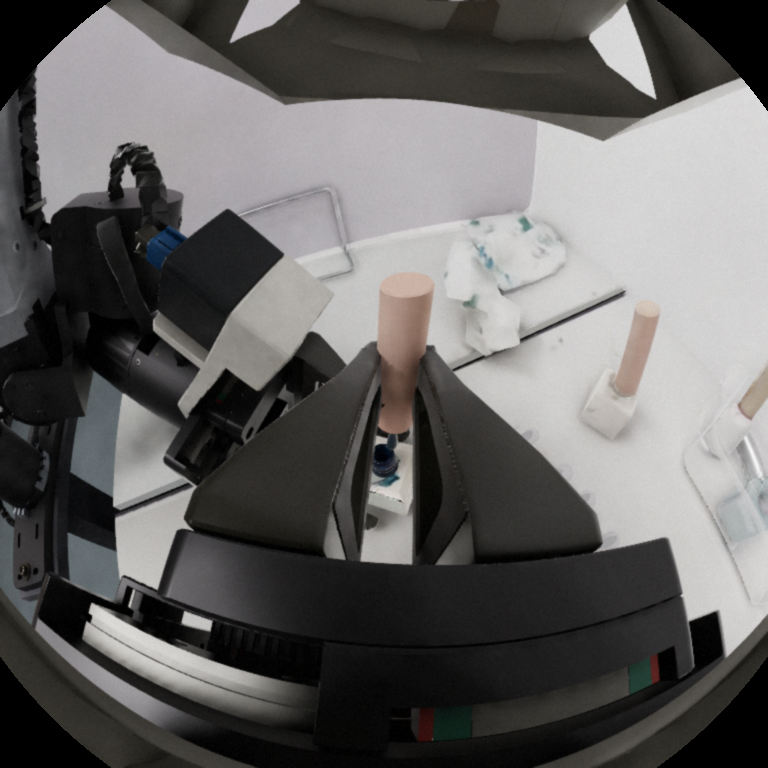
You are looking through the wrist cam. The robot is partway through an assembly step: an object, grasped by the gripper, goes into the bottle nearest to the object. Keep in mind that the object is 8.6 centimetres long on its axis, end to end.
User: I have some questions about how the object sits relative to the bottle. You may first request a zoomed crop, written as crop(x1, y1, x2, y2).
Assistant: crop(330, 380, 430, 480)
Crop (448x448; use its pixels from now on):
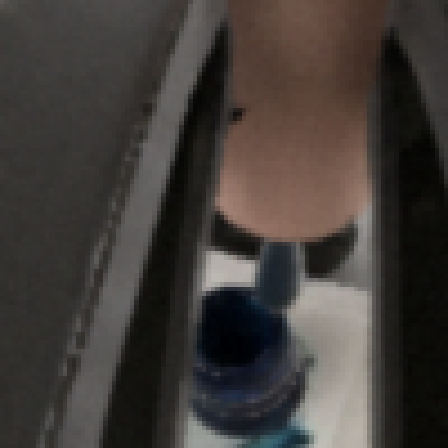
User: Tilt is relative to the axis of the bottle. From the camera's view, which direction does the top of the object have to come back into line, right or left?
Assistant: Left
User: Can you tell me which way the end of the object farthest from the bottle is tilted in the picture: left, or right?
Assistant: Right
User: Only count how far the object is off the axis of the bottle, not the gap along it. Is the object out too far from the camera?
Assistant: Yes
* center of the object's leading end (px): [276, 298]
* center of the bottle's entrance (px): [231, 331]
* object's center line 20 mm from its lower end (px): [286, 194]
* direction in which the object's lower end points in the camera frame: [-0.03, 0.62, 0.79]
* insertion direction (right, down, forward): [0.11, 0.60, 0.79]
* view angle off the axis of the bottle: 26 degrees
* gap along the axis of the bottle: 1.6 mm
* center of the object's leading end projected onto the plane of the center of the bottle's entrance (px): [277, 305]
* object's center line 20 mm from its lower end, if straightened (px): [257, 199]
